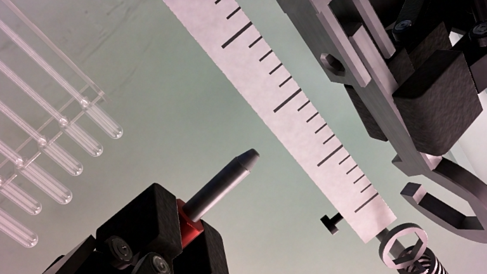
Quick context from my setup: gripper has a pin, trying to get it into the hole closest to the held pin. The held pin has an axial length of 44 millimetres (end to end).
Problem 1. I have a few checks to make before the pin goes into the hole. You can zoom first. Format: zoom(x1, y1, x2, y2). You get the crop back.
zoom(120, 10, 360, 250)
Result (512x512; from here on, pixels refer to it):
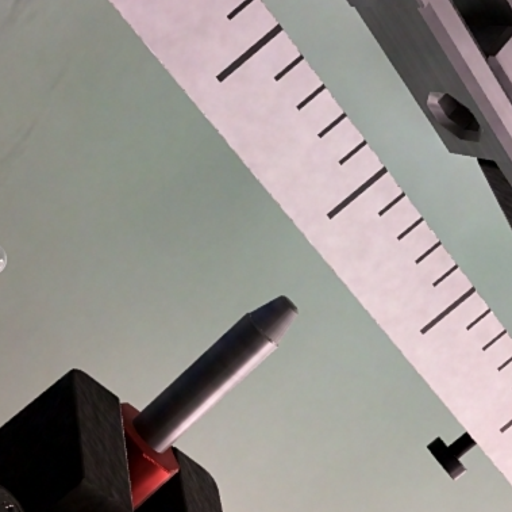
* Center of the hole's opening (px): (455, 116)
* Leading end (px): (291, 302)
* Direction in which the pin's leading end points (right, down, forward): [0.73, -0.68, -0.13]
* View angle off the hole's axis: 64°
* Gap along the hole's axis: 24.8 mm
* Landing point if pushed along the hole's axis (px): (431, 142)
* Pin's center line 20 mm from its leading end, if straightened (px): (168, 443)
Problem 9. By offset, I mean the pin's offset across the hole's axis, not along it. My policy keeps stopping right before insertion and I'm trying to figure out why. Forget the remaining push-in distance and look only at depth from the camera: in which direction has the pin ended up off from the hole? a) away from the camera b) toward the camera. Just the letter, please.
a
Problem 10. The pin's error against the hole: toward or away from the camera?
Away
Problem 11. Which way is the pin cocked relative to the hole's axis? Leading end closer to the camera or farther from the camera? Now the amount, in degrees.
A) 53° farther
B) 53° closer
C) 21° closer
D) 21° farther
C
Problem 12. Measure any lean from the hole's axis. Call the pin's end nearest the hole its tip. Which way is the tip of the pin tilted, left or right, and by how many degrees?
Right, 6 degrees
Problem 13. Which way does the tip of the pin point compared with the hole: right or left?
Right
